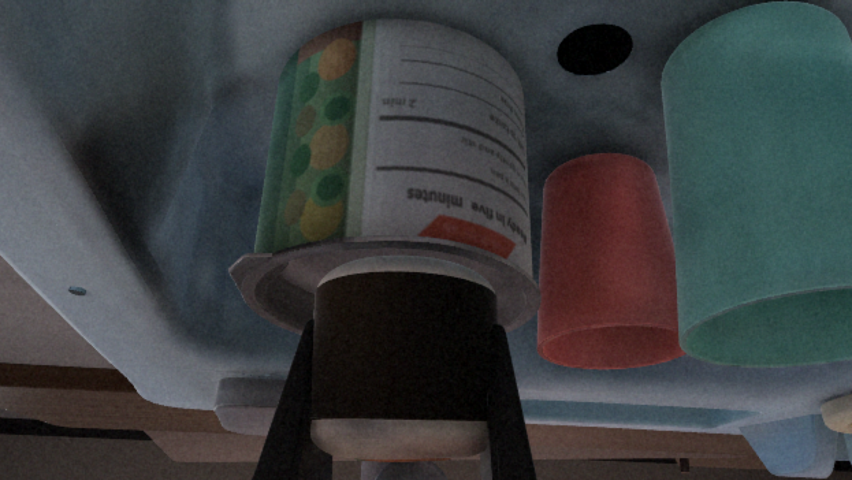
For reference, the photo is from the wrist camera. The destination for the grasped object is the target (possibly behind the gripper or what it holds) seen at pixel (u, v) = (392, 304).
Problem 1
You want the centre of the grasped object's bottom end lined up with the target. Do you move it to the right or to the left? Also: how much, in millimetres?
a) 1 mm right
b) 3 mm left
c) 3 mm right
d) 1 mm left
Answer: b
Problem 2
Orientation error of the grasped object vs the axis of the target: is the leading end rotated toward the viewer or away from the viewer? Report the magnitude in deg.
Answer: toward, 8.0°
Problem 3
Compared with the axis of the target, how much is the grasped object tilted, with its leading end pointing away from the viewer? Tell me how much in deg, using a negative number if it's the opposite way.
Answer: -8.0
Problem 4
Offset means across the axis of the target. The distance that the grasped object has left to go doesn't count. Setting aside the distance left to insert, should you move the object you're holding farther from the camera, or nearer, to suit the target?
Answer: Farther
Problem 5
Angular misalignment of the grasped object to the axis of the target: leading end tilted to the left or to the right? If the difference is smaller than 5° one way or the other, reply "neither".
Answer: neither
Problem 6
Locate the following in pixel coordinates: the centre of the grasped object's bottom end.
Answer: (407, 273)
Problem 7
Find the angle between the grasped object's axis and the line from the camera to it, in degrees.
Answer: 74.7°
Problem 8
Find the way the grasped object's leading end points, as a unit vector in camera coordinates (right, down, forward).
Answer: [0.01, -0.95, 0.30]
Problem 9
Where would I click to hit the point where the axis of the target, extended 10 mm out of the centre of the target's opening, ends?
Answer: (390, 347)
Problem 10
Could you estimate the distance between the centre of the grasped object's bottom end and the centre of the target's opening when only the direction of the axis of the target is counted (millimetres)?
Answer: 5 mm
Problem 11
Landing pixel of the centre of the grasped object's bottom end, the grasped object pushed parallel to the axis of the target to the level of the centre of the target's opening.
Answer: (408, 250)
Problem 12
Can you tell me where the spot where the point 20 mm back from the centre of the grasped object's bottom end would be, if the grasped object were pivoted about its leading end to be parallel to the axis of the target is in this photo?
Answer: (403, 380)
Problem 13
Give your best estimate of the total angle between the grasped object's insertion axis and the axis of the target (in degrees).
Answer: 8.0°
